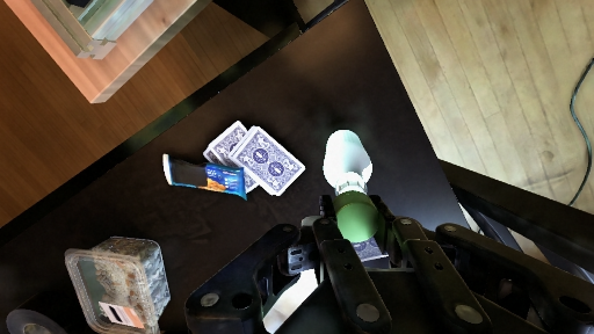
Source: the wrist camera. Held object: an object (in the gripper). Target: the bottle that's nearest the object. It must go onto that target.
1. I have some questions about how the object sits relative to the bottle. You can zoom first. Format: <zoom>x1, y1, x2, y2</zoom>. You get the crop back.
<zoom>290, 120, 410, 240</zoom>
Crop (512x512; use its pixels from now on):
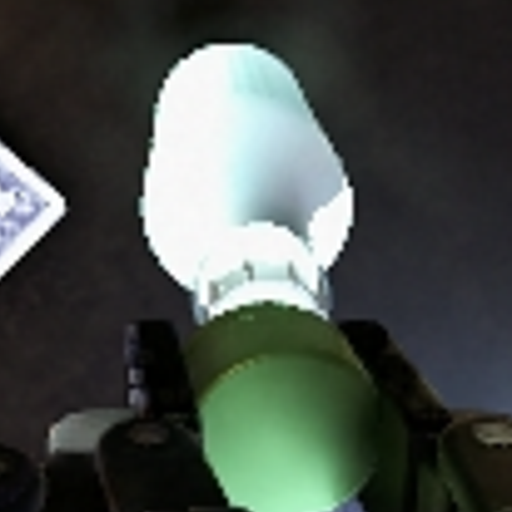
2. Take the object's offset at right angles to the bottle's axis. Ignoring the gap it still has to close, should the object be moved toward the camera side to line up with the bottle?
No
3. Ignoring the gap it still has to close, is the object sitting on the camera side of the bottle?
Yes
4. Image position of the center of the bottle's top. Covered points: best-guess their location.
(266, 333)
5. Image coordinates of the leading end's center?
(263, 385)
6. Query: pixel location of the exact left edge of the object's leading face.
(171, 400)
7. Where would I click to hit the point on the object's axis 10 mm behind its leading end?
(277, 418)
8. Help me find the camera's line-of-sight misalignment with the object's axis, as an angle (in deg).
29
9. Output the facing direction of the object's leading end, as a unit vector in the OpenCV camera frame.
[0.03, -0.29, 0.96]
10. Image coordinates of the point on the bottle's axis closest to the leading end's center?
(281, 427)
